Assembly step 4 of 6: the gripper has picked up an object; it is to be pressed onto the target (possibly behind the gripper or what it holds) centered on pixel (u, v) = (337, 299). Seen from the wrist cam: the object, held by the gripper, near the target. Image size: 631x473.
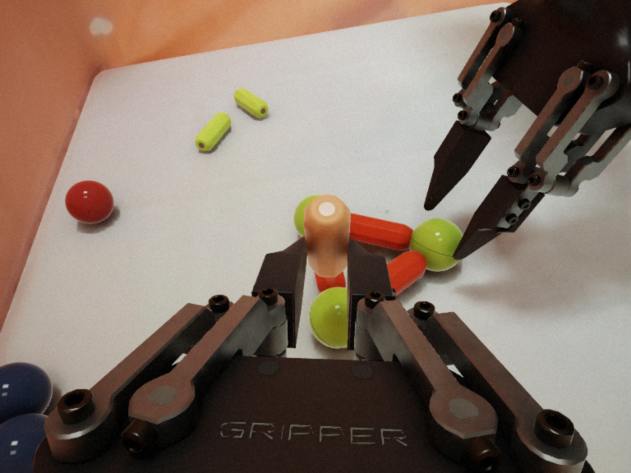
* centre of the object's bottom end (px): (328, 284)
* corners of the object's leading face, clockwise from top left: (301, 283), (330, 259), (356, 286), (327, 311)
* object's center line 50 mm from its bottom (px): (327, 242)
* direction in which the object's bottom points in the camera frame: [0.04, 0.46, 0.89]
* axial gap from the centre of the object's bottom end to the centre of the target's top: 11 mm
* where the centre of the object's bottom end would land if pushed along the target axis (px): (329, 296)

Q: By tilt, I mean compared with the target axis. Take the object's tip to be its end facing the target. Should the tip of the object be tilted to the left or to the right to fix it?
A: The tip should be tilted to the right.

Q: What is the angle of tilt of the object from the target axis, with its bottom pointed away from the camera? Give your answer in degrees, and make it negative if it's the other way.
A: 17

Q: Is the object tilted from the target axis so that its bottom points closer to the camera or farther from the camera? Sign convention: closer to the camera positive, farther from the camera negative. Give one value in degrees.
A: -17

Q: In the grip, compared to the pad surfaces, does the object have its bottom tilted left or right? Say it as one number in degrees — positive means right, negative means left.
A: 0

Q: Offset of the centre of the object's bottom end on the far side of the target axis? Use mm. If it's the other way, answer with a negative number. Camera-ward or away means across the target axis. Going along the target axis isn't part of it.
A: 2

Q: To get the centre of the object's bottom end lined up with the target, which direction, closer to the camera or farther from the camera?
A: closer
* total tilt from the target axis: 17°
